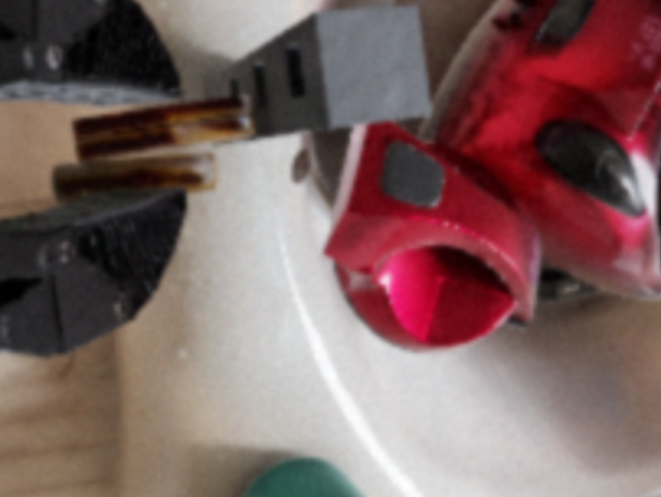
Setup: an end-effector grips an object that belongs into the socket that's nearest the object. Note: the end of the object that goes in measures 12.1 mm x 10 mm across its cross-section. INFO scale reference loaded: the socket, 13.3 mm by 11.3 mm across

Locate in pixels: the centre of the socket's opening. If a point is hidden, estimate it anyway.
[260, 85]
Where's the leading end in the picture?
[249, 116]
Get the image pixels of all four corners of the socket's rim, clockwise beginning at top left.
[252, 66], [262, 61], [268, 106], [258, 109]
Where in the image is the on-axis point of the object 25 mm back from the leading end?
[169, 127]
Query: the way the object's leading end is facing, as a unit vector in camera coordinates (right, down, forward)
[0.90, -0.17, 0.41]
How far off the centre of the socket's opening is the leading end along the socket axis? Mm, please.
2 mm
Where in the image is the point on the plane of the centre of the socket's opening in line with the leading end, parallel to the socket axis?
[257, 115]
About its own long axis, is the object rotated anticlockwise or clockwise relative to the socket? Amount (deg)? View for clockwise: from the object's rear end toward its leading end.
Can't tell exactly from this view: probably between 7.0° clockwise and 32.0° anticlockwise. A closer look or another angle would help.
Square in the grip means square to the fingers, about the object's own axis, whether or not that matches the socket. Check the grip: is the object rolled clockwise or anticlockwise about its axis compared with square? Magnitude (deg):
Can't tell exactly from this view: somewhere between 26.0° clockwise and 13.0° anticlockwise. A closer look or another angle would help.
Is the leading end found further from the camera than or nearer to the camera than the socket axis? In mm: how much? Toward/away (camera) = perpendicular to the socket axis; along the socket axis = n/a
Hard to tell from this view: probably between 1 mm nearer and 14 mm further. I'd look again from closer, or from another side.
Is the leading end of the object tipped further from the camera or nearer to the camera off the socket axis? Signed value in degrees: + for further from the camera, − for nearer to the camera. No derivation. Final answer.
-0.6
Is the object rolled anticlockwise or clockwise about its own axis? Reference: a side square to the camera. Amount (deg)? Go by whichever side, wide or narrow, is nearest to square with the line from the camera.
Unclear from this view: probably between 20.0° clockwise and 19.0° anticlockwise. A closer look or another angle would help.
